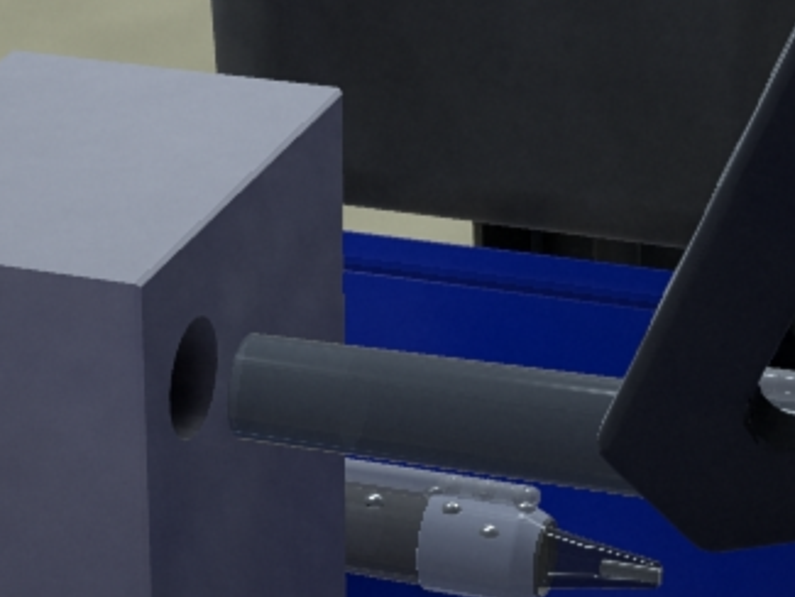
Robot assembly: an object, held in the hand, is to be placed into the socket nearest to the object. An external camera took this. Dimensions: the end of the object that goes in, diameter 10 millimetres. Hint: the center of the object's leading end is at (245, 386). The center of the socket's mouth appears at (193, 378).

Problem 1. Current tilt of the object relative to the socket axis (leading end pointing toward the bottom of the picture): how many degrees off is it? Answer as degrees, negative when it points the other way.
+1

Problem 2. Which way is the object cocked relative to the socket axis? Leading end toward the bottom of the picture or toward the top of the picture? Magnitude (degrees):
1° down

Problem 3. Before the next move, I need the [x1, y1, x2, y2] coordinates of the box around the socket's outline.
[169, 315, 217, 440]

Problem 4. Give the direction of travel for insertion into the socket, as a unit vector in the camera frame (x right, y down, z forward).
[-0.93, -0.11, 0.35]

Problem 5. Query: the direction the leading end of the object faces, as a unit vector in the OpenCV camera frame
[-0.94, -0.10, 0.34]

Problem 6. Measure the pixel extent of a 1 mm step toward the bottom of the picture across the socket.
10.8

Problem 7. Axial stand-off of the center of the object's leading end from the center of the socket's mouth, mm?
5 mm

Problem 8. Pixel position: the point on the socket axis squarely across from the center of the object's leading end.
(240, 385)

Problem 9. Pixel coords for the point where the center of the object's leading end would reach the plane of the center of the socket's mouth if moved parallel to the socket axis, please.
(199, 379)

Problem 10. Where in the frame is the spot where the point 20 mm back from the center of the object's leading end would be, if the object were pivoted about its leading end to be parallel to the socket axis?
(450, 417)
